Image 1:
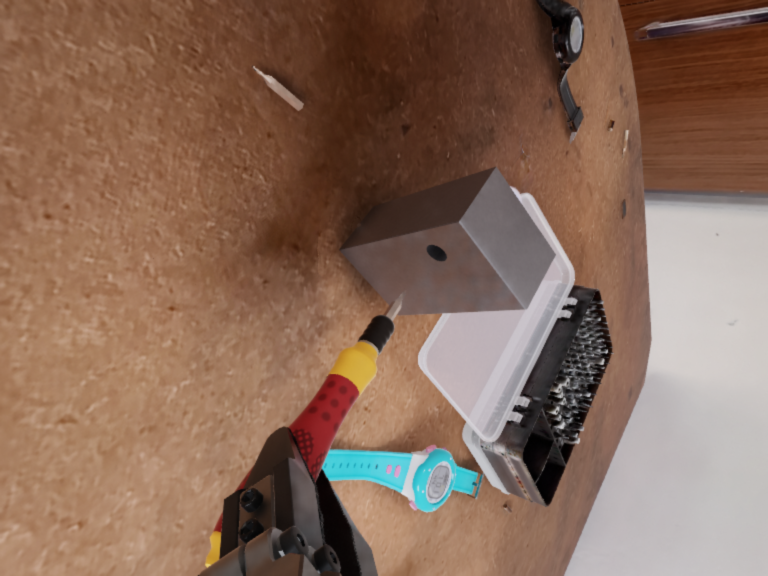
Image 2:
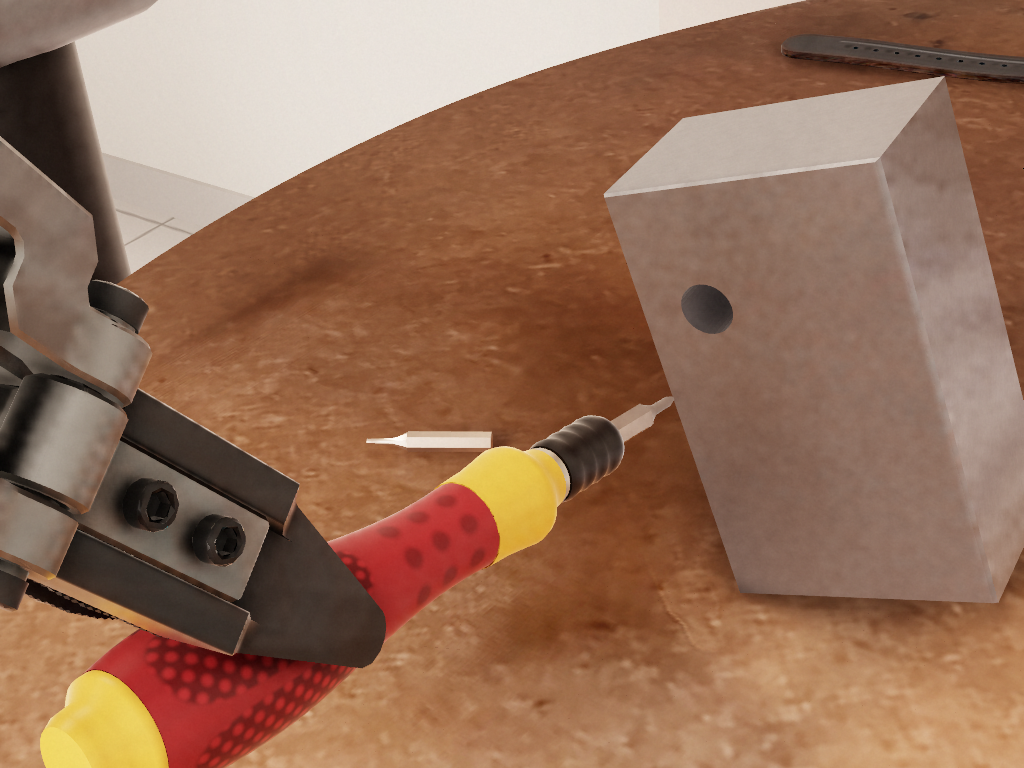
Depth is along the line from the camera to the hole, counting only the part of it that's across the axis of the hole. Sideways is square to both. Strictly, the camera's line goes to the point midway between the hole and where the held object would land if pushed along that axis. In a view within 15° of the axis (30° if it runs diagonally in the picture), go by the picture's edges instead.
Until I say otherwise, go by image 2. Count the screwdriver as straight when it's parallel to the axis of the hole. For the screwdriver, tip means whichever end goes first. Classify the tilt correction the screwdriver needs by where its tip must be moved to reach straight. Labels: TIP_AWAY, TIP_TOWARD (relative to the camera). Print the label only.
TIP_TOWARD
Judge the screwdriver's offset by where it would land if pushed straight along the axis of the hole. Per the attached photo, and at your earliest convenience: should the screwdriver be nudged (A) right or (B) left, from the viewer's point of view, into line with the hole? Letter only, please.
B
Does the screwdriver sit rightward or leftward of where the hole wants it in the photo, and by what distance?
Rightward, 5.2 mm
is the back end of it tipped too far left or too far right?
left
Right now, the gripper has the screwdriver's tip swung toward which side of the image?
Right
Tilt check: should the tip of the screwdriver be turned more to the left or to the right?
left
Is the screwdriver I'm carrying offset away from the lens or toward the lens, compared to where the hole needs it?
It's offset away from the lens.
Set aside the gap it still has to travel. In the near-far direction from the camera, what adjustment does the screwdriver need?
Move it nearer the camera.
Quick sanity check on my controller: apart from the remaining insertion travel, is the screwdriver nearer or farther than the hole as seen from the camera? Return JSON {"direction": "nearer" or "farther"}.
{"direction": "farther"}
